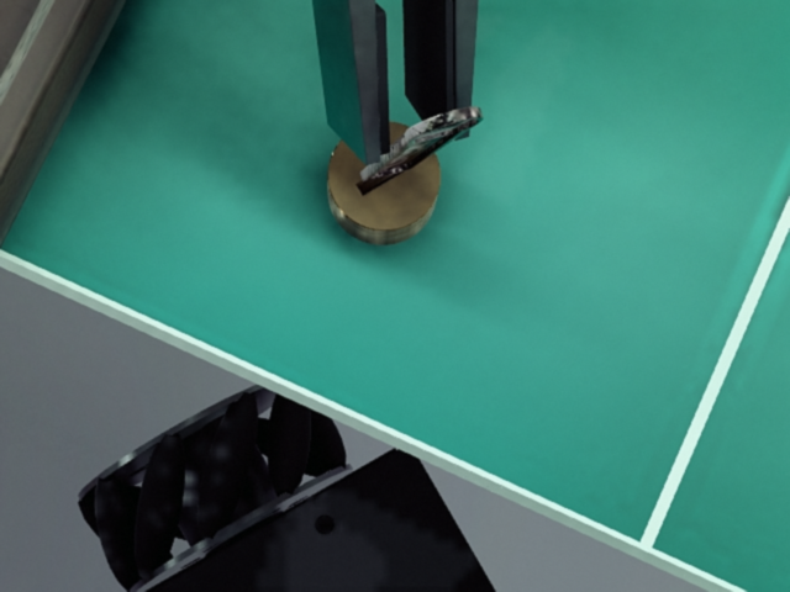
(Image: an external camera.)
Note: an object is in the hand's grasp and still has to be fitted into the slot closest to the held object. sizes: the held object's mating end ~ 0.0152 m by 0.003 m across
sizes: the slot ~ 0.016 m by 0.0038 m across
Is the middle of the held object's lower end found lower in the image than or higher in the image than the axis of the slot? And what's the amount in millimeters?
higher, 0.4 mm
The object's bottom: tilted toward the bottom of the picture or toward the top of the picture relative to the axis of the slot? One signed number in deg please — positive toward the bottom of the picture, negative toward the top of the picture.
1
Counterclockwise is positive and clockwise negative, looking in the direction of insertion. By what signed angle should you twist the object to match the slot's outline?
+13°
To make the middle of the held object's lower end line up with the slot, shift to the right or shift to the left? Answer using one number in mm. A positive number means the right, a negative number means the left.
-0.3
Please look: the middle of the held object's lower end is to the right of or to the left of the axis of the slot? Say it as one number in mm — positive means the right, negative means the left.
0.3
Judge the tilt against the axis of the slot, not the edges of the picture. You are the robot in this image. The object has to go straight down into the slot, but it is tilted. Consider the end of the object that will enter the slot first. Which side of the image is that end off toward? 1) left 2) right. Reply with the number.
1
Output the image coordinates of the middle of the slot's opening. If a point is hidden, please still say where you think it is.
(384, 175)
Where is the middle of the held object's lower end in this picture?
(385, 170)
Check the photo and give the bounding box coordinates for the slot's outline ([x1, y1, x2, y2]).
[355, 154, 412, 195]
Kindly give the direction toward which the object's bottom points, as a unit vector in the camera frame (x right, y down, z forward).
[-0.32, 0.18, 0.93]
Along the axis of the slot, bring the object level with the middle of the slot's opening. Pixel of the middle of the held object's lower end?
(385, 173)
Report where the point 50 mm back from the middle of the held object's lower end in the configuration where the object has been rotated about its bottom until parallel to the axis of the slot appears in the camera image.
(391, 123)
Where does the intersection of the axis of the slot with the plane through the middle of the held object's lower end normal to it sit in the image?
(384, 171)
